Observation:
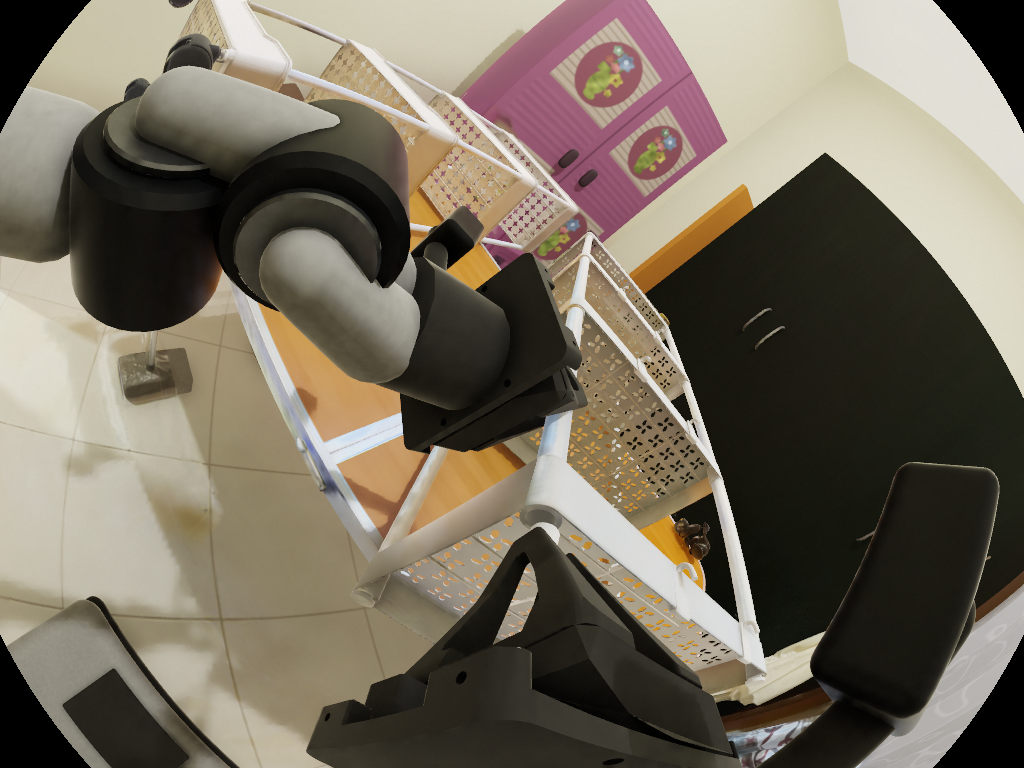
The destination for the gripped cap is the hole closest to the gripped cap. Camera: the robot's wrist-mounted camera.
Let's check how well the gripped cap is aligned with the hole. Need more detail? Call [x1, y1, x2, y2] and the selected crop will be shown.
[480, 480, 580, 580]
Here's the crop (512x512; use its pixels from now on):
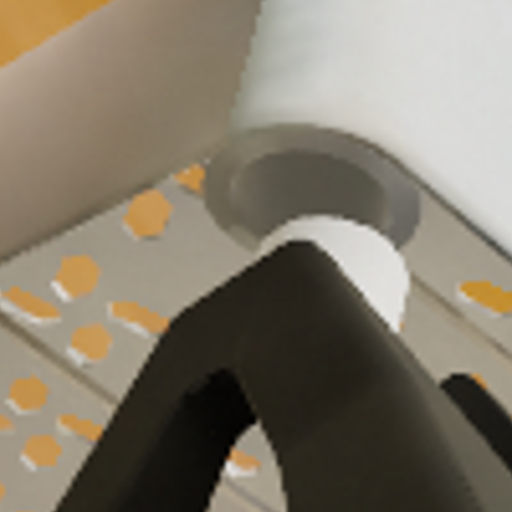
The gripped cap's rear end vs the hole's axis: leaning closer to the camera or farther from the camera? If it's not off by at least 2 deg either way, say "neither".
neither
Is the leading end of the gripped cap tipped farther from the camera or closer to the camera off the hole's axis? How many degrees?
0 deg
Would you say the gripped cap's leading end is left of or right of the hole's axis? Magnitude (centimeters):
right, 0.30 cm
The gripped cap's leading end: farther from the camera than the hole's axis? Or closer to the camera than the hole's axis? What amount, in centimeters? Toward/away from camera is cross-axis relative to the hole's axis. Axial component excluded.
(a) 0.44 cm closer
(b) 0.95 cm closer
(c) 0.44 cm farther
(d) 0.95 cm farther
c
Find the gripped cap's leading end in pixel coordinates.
(334, 262)
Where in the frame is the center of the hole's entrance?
(309, 205)
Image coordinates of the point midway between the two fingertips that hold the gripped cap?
(329, 352)
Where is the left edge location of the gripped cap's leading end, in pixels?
(260, 245)
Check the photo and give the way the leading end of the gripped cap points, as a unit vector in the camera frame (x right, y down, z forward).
[0.26, -0.48, 0.84]
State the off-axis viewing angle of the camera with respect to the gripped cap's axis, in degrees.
52 deg
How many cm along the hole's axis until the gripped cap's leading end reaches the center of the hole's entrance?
0.22 cm
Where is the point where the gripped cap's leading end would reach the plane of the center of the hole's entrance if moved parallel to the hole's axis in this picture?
(338, 242)
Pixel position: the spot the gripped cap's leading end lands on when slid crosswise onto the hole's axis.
(305, 224)
